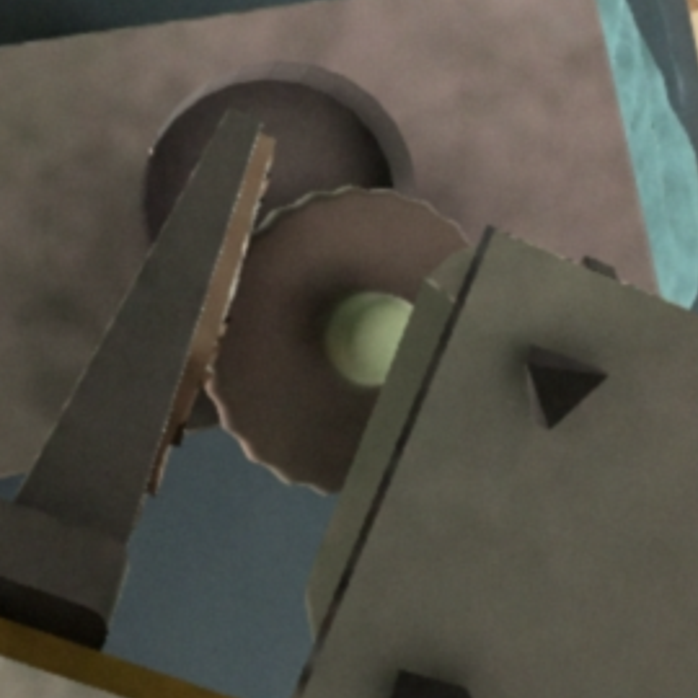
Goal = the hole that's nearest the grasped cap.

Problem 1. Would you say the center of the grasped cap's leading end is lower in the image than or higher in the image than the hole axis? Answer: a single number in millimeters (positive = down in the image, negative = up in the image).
18.4
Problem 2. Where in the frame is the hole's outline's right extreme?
(417, 199)
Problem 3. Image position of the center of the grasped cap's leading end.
(348, 337)
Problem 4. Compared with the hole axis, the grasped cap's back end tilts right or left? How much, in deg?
0°
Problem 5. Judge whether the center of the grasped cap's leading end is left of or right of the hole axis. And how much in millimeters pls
right, 6.9 mm
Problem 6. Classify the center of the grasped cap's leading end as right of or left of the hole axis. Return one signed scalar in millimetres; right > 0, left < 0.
6.9
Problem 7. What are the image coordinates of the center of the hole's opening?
(282, 195)
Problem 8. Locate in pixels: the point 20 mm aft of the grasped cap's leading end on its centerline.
(380, 338)
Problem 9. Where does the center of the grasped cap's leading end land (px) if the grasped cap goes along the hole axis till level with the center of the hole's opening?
(329, 337)
